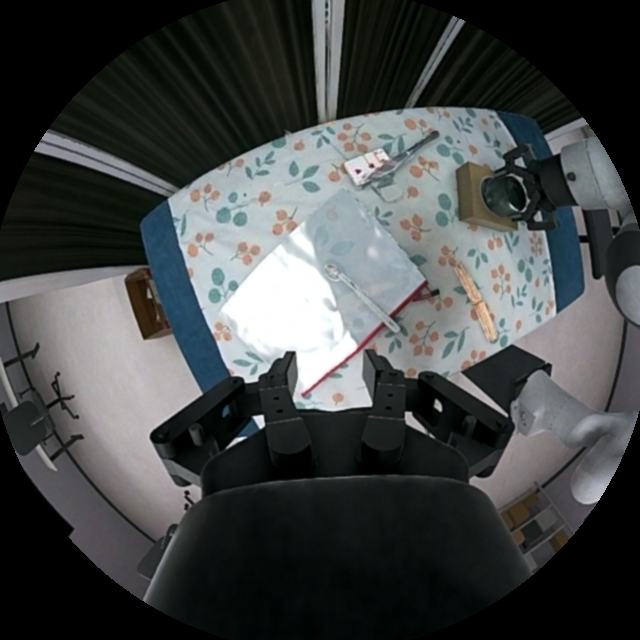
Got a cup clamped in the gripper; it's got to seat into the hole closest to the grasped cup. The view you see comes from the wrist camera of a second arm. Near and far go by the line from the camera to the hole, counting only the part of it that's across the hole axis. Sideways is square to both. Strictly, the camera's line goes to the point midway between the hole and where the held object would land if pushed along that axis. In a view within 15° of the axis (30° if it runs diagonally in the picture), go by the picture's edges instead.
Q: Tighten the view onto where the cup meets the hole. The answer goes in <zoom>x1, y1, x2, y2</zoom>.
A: <zoom>450, 160, 550, 260</zoom>
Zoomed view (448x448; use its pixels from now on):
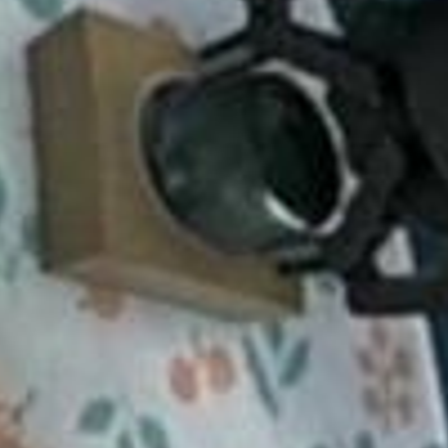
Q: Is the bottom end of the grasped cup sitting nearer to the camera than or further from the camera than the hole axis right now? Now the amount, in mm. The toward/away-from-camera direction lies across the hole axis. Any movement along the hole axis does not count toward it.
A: Can't tell exactly from this view: somewhere between 15.0 mm nearer and 1.0 mm nearer. A closer look or another angle would help.
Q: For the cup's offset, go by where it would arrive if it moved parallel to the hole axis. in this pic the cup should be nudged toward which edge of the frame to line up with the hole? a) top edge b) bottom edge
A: a
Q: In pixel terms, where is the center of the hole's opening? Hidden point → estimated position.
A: (205, 162)
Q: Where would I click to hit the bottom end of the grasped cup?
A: (218, 170)
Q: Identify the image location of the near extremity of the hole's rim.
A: (150, 181)
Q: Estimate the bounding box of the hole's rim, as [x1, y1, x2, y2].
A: [139, 78, 265, 248]
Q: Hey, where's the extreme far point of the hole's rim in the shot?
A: (255, 145)
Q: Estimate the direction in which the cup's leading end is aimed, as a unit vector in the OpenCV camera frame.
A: [-0.01, -0.23, 0.97]
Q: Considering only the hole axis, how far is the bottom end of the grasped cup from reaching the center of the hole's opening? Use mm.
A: Unclear at this size: about 0 to 41 mm. A closer look would settle it.
